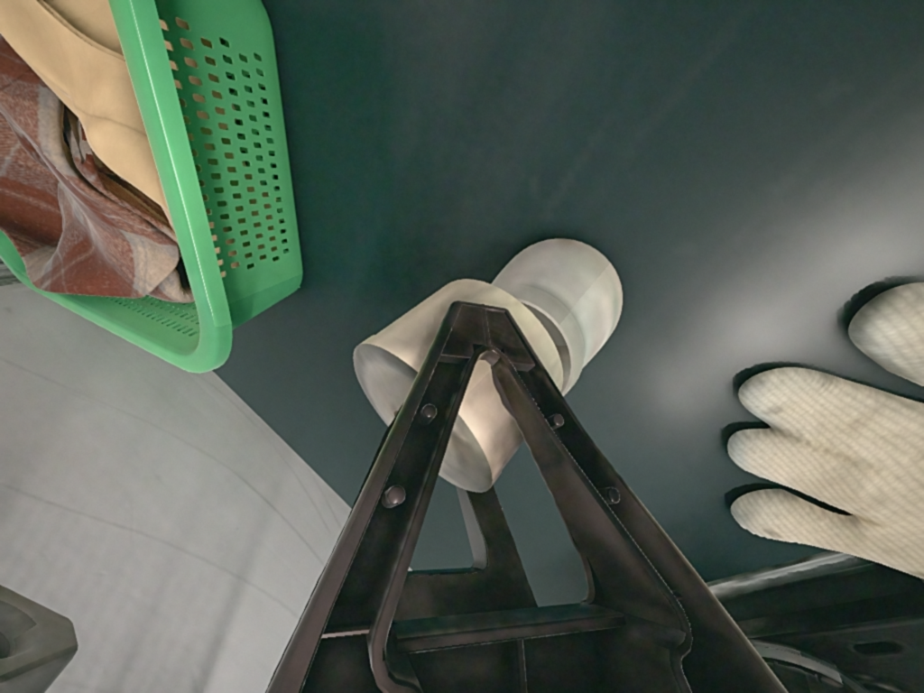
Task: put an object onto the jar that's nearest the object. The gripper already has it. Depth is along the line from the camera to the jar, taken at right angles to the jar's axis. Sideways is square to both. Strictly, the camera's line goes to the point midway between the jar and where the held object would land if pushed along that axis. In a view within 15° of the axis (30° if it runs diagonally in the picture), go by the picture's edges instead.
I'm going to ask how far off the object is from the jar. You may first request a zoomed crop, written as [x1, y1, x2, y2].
[310, 160, 630, 480]
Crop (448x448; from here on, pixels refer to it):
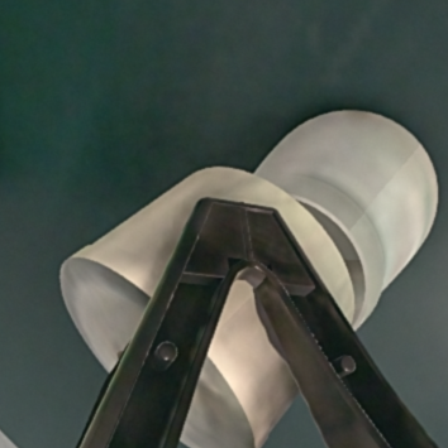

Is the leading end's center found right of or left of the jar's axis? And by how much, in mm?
left, 6.2 mm

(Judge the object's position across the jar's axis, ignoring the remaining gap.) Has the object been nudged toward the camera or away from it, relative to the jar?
Toward it

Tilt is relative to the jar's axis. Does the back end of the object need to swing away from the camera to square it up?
No

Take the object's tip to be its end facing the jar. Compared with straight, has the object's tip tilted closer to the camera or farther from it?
Closer to the camera.

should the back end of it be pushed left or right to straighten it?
right

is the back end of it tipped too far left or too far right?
left

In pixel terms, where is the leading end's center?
(253, 265)

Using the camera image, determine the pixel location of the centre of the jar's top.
(276, 279)

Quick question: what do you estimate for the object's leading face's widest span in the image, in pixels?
222 px

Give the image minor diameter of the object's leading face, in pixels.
128 px

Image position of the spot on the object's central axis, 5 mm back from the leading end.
(240, 278)

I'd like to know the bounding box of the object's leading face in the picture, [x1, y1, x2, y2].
[174, 167, 354, 349]

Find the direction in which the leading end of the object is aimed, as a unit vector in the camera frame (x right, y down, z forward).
[0.64, -0.57, 0.51]

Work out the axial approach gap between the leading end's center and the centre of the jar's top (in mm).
11.3 mm

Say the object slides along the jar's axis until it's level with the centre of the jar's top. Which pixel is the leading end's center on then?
(271, 248)

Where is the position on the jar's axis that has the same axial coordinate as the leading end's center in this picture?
(259, 298)
